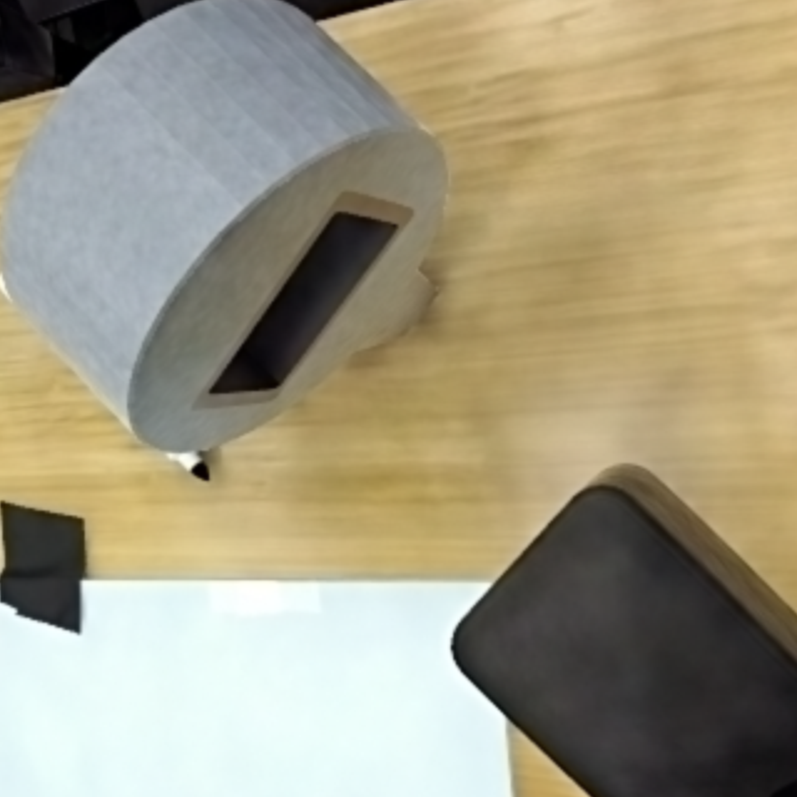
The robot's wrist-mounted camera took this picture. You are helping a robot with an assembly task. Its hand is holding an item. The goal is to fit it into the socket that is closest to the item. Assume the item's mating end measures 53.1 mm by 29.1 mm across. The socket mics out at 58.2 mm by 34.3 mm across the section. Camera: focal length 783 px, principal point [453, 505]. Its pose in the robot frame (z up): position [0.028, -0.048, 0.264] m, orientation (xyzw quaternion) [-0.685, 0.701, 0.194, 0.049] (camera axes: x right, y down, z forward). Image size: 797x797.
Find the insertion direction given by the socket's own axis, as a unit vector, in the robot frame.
[0.72, 0.70, 0.00]
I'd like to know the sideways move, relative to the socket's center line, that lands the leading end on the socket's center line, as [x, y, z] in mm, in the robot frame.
[-5.7, 5.9, -25.6]
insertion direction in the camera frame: [-0.70, -0.71, 0.10]
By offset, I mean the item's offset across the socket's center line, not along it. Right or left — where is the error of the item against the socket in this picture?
Left
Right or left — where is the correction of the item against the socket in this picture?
Right
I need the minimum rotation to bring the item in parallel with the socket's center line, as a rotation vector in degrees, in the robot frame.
[2, -2, -3]
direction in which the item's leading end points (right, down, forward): [-0.71, -0.69, 0.16]
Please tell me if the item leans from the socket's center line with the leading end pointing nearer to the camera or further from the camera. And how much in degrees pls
4° further
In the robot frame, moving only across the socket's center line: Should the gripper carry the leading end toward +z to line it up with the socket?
no
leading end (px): [529, 543]
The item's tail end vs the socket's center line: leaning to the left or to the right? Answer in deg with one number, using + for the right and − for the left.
1
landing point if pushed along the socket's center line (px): [266, 278]
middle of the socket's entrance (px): [304, 309]
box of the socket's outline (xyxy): [204, 206, 400, 397]
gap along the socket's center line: 82.1 mm
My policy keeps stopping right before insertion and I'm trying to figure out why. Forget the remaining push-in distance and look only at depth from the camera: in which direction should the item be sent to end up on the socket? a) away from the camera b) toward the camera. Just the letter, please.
a
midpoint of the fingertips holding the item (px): [771, 746]
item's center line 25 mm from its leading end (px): [616, 627]
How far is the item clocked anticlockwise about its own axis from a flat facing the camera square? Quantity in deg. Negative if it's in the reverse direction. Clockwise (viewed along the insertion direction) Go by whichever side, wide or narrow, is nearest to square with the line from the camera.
21
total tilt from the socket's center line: 4°
